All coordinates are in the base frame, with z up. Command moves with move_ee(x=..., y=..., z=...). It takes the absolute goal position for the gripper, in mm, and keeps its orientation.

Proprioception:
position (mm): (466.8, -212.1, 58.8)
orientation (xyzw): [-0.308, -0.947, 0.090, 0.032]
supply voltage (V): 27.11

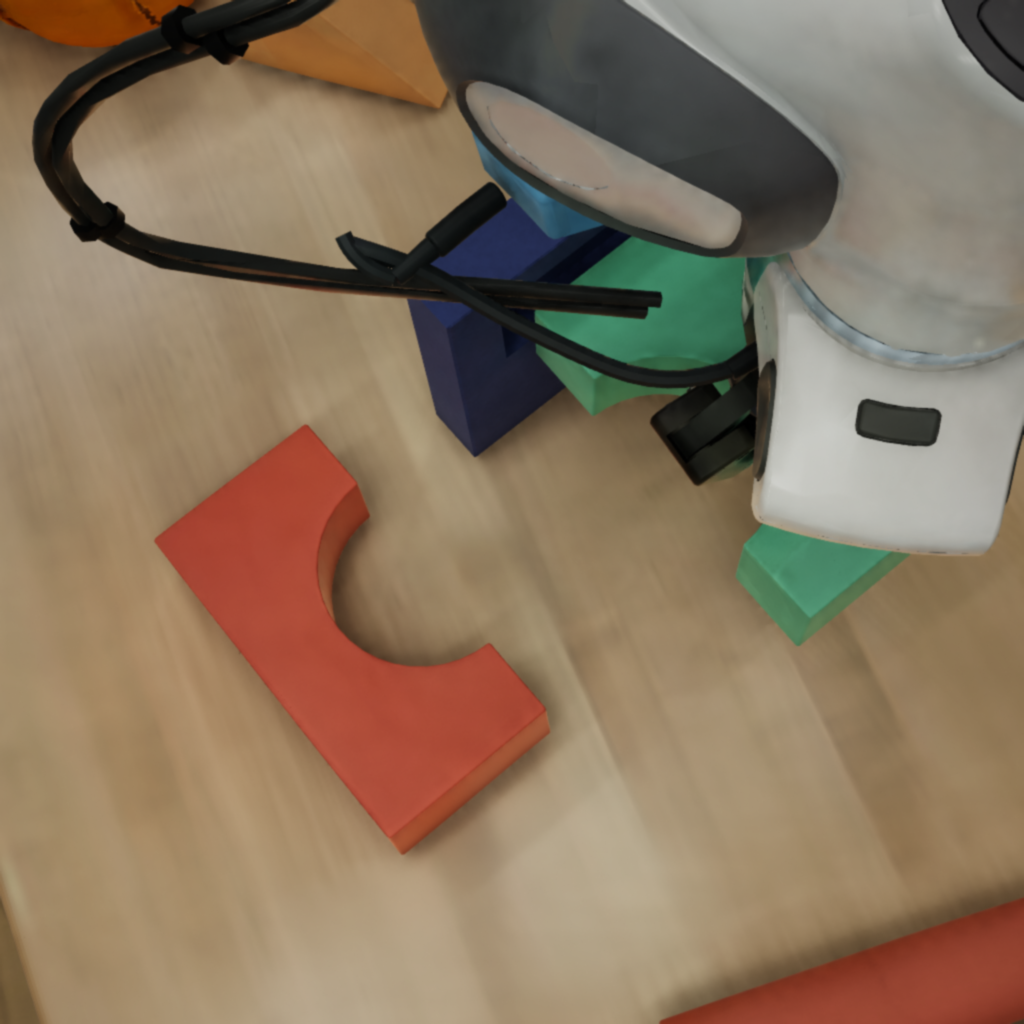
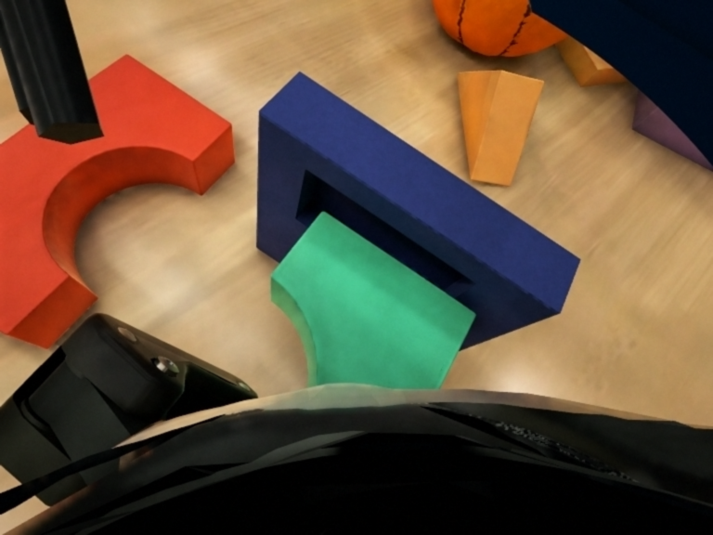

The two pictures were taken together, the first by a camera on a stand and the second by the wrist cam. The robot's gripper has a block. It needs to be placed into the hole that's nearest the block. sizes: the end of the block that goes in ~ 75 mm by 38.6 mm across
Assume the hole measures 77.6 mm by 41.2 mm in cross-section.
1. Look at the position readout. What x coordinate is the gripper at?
466.8 mm
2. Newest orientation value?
[-0.308, -0.947, 0.090, 0.032]
